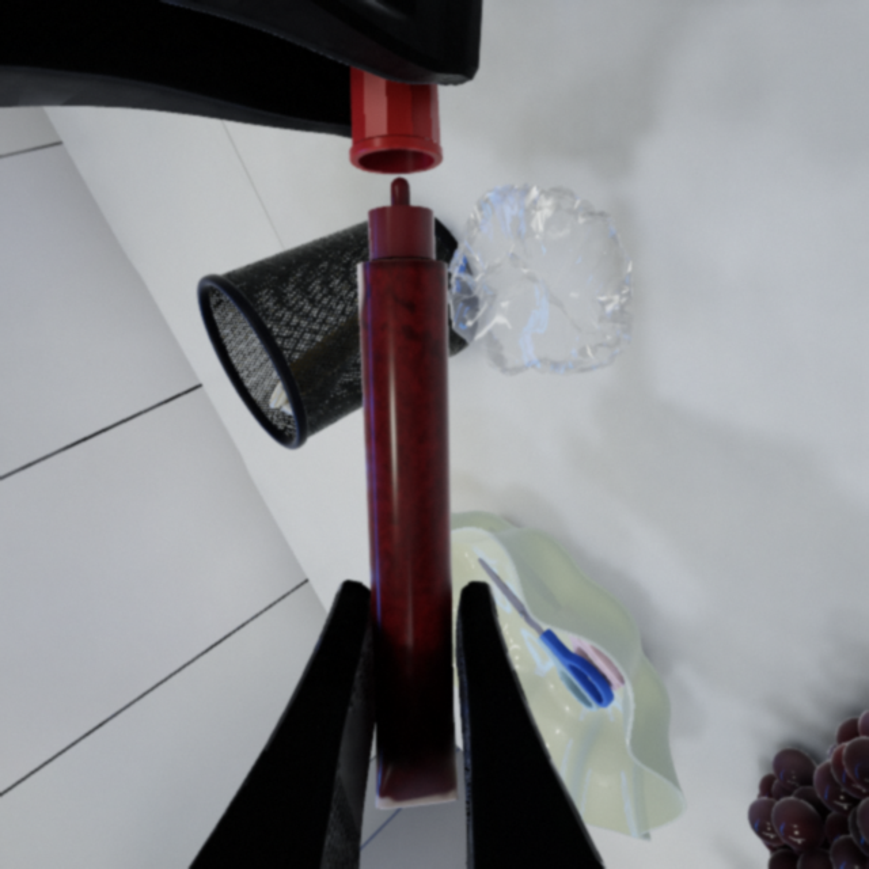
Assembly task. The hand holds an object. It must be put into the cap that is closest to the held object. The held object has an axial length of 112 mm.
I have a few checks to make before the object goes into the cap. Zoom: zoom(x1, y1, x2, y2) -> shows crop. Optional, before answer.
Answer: zoom(310, 90, 630, 410)
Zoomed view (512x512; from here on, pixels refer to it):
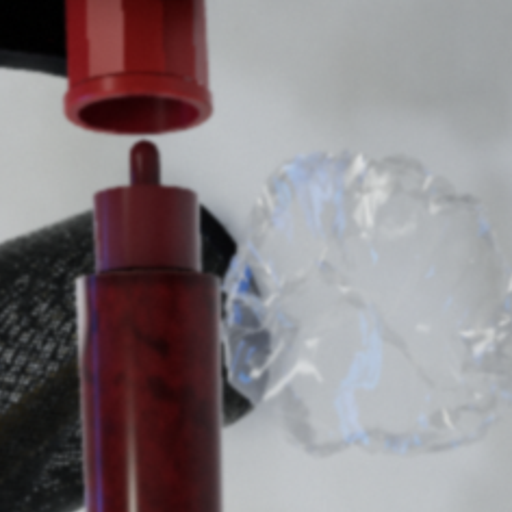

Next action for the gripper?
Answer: It's lined up and straight, so guide it straight in.

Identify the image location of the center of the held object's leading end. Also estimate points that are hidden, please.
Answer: [144, 140]

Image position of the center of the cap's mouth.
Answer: [139, 115]

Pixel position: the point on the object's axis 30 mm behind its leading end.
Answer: [153, 447]

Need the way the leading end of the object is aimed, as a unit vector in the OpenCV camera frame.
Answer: [-0.02, -0.99, -0.17]

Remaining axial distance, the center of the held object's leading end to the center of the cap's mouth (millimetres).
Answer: 2 mm

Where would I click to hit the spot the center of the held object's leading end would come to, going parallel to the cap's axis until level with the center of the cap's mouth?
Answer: [143, 115]
